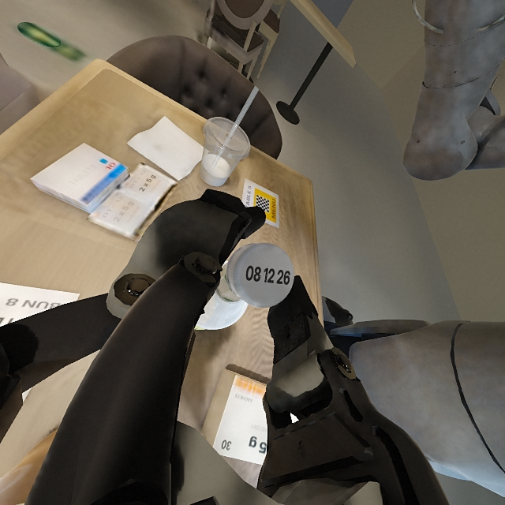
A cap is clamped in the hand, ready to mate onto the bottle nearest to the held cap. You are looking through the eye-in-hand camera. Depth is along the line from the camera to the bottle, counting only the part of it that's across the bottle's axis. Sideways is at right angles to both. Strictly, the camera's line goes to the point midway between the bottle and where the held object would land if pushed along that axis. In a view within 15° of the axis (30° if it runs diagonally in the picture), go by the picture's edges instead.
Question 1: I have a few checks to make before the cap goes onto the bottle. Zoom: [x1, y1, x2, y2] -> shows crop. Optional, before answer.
[200, 220, 300, 320]
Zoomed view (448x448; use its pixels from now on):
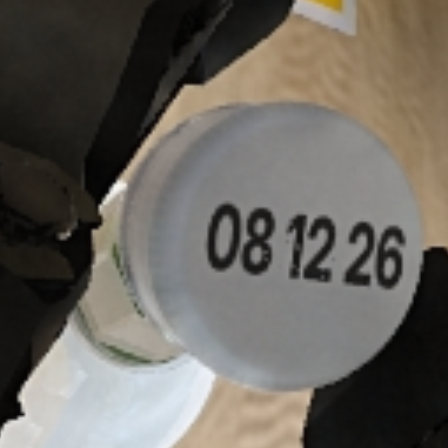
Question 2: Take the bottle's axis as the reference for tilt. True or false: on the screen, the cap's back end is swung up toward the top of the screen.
False
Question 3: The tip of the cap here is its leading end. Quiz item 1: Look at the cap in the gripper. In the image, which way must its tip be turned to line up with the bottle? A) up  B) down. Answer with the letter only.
B
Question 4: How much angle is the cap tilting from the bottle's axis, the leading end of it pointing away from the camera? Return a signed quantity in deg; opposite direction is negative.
+20
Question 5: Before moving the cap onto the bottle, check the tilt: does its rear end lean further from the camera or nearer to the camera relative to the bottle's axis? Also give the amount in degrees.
Nearer, 20°
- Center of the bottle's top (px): x=190, y=253
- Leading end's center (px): x=241, y=230
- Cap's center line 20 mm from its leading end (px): x=295, y=244
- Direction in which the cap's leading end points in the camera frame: [-0.28, 0.03, 0.96]
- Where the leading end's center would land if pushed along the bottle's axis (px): x=191, y=258
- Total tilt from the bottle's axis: 23°
